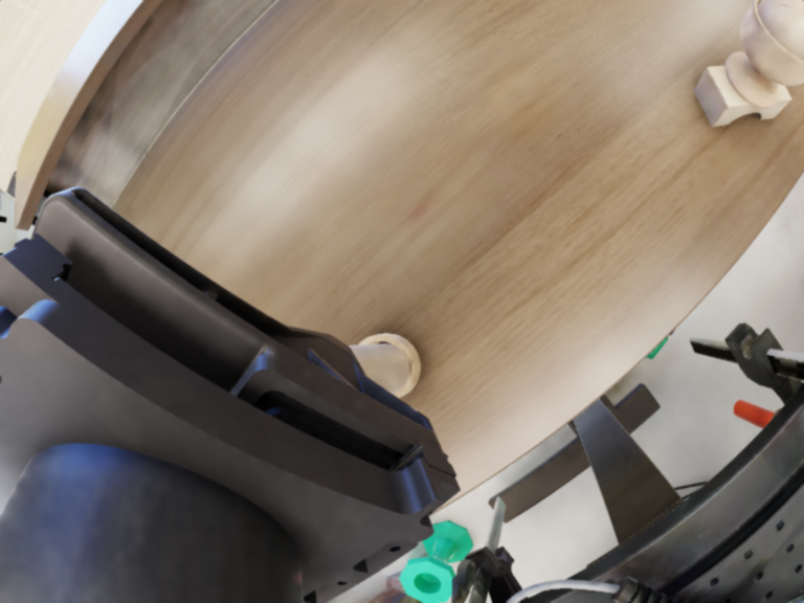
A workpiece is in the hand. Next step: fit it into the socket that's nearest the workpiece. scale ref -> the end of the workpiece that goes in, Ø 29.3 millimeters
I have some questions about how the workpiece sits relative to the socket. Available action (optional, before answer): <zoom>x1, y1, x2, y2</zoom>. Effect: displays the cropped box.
<zoom>320, 320, 430, 430</zoom>
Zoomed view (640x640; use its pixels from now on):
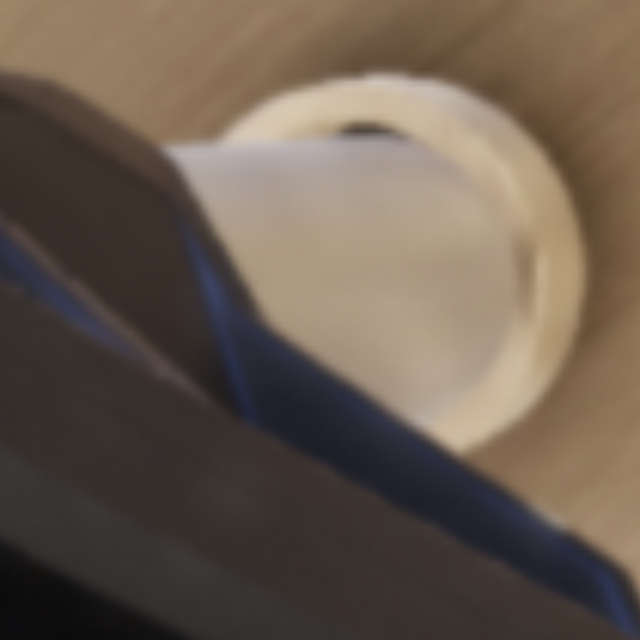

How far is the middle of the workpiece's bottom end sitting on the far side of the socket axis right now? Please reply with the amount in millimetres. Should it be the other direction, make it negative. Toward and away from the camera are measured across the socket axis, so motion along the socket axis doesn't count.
-3.5

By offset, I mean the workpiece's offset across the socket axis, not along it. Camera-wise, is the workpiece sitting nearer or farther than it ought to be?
nearer

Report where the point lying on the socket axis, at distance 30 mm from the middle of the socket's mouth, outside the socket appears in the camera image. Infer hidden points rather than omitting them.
x=218, y=319

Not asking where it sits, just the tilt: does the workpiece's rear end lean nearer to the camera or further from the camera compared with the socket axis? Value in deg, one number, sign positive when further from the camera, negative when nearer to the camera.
-1

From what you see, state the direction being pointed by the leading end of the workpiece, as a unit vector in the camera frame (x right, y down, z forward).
[0.33, 0.08, 0.94]

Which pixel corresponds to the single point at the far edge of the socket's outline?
x=210, y=322

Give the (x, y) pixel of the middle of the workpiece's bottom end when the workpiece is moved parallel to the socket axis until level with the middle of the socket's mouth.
x=381, y=280

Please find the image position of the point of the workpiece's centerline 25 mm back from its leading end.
x=277, y=304

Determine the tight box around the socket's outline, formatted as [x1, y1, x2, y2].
[204, 122, 502, 441]

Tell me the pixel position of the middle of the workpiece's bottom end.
x=380, y=281

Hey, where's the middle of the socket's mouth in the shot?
x=349, y=283

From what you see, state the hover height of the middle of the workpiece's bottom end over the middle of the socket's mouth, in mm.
0.5 mm
